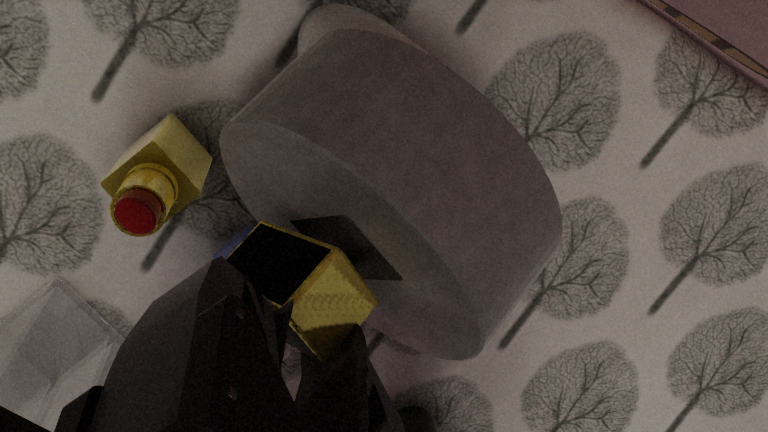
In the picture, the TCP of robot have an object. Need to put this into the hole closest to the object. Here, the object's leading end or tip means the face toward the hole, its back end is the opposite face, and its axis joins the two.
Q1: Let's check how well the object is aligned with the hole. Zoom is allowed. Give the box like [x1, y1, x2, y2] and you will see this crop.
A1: [210, 120, 450, 360]
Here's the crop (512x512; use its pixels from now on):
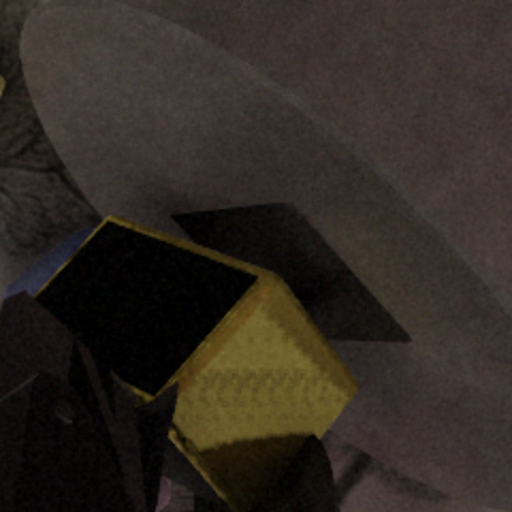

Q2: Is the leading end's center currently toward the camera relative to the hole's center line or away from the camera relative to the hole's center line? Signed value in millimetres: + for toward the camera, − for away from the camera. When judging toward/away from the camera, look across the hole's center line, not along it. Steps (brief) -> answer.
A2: Leading end at (236, 295), hole at (285, 275)
Gap along the axis ≈ 5.2 mm
Pushed straight in, it lands at (264, 265)
Its miss has a component of 6.9 px away from the camera
Scale that way ≈ 2.6 px/mm
Offset = 6.9 / 2.6 = 2.7 mm
=> -2.7

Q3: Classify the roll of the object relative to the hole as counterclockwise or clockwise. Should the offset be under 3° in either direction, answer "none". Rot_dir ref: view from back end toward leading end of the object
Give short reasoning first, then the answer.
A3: Across its leading end, its midline runs from (192, 237) to (278, 350)
Matched to the hole, that would run from (178, 234) to (293, 355)
So it's rolled about 19° clockwise
=> clockwise

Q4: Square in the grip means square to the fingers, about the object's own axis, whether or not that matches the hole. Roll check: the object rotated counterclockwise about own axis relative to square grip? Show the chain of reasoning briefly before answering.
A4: Across its leading end, its midline runs from (192, 237) to (278, 350)
Square in the fingers, that would run from (184, 235) to (286, 353)
So it's rolled about 10° clockwise
=> no

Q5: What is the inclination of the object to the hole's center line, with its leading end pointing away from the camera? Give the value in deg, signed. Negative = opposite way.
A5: -1

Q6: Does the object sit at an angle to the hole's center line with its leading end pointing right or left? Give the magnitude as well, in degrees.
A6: left, 1°

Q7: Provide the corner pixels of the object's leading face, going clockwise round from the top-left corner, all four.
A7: (114, 209), (280, 269), (367, 387), (200, 317)

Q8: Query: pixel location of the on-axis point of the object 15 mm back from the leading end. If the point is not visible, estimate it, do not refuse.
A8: (155, 387)

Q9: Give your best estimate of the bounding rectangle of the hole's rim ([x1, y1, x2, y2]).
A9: [169, 201, 416, 343]

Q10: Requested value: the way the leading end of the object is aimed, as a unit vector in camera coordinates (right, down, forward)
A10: [0.61, -0.71, 0.35]

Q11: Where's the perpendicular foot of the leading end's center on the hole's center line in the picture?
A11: (258, 306)
